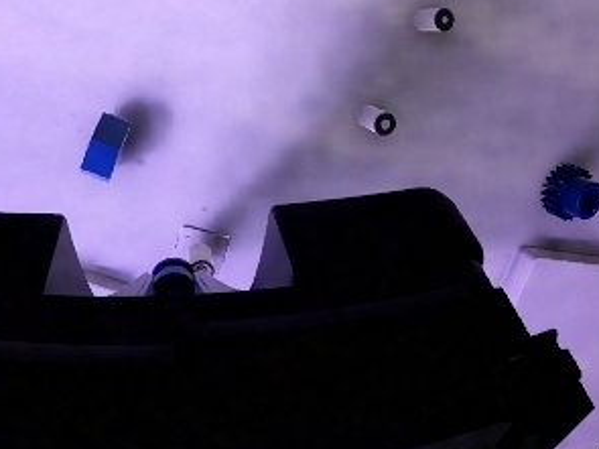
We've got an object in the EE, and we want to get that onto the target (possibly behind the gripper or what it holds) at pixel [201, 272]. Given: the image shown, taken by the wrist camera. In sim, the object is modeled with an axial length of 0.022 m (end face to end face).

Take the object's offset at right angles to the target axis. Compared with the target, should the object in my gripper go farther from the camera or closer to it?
It should go farther from the camera.
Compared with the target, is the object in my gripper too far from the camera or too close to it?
It's too close to the camera.
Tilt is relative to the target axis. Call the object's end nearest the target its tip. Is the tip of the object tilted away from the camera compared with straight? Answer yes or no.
yes
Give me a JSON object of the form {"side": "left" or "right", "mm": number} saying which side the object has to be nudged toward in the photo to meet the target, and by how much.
{"side": "right", "mm": 8.8}
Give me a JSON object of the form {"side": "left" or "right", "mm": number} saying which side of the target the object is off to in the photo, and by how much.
{"side": "left", "mm": 8.8}
